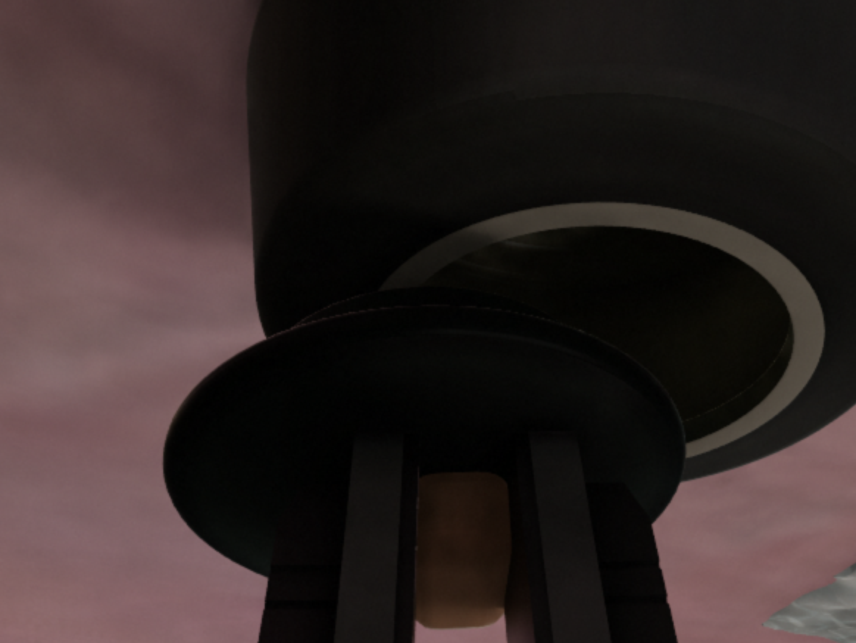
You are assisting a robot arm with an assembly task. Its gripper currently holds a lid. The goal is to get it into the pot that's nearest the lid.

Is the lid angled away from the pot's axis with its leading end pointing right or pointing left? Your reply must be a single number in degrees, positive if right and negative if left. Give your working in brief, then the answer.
Leading end at (429, 396)
20 mm back along its center line: (431, 540)
If it were straight, that would be at (419, 545)
The difference has a component of 12.5 px right
At about 8.86 px/mm, that's 12.5 / 8.86 = 1.4 mm
Its back end leans asin(1.4 / 20) = 4° that way, so its leading end points left
Answer: -4
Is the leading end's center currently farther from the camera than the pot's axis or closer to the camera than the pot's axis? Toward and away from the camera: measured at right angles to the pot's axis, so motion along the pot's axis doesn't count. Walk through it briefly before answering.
Leading end at (429, 396), pot at (590, 361)
Gap along the axis ≈ 4.8 mm
Pushed straight in, it lands at (431, 364)
Its miss has a component of 5.6 px farther from the camera
Scale that way ≈ 4.5 px/mm
Offset = 5.6 / 4.5 = 1.2 mm
Answer: farther
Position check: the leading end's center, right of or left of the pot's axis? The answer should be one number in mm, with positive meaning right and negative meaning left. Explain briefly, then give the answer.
Leading end at (429, 396), pot at (590, 361)
Gap along the axis ≈ 4.8 mm
Pushed straight in, it lands at (431, 364)
Its miss has a component of 158.9 px left
Scale that way ≈ 7.89 px/mm
Offset = 158.9 / 7.89 = 20.1 mm
Answer: -20.1
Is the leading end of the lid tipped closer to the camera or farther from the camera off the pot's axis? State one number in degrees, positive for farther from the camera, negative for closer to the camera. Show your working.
If it were straight, the lid would be seen about 57° from end-on
It's seen about 54° from end-on
Its back end leans 57 - 54 = 3° closer to the camera, so its leading end points farther from the camera
Answer: 3
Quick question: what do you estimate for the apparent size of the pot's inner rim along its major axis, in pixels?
407 px
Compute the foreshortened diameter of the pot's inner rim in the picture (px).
232 px
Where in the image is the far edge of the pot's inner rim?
(578, 461)
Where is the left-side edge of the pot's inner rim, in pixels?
(388, 358)
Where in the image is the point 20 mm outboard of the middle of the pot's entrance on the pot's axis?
(596, 503)
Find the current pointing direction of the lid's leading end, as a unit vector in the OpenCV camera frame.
[-0.07, -0.77, 0.64]
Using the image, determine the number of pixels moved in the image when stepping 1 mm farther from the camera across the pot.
4.6
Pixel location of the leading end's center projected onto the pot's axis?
(591, 393)
